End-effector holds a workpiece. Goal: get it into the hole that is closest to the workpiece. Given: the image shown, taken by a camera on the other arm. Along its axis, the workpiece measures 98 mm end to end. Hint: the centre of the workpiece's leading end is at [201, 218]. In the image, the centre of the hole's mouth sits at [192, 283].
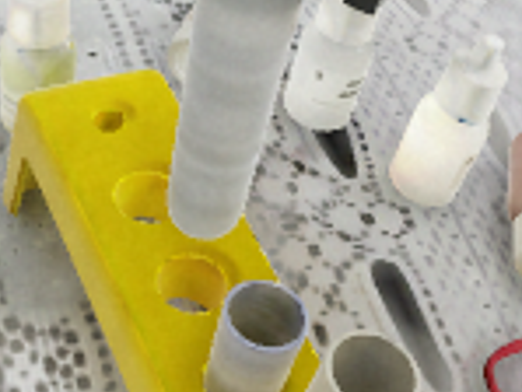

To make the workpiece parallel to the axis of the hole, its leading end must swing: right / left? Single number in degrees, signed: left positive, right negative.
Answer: 0
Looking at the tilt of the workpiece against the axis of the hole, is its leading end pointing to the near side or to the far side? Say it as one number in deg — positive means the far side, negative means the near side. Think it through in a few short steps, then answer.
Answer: If it were straight, the workpiece would be seen about 41° from end-on
It's seen about 37° from end-on
Its upper end leans 41 - 37 = 4° to the near side, so its leading end points to the far side
So: 4
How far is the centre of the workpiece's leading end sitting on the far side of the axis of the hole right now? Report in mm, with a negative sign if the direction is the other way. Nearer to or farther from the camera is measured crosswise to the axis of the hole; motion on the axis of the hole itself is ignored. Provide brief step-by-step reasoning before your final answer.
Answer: Leading end at [201, 218], hole at [192, 283]
Gap along the axis ≈ 19.7 mm
Pushed straight in, it lands at [189, 271]
Its miss has a component of 10.3 px to the far side
Scale that way ≈ 3.46 px/mm
Offset = 10.3 / 3.46 = 3.0 mm
So: 3.0
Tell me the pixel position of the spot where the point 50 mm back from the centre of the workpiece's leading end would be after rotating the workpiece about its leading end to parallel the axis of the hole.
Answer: [243, 39]
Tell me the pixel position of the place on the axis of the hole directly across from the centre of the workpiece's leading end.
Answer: [205, 230]
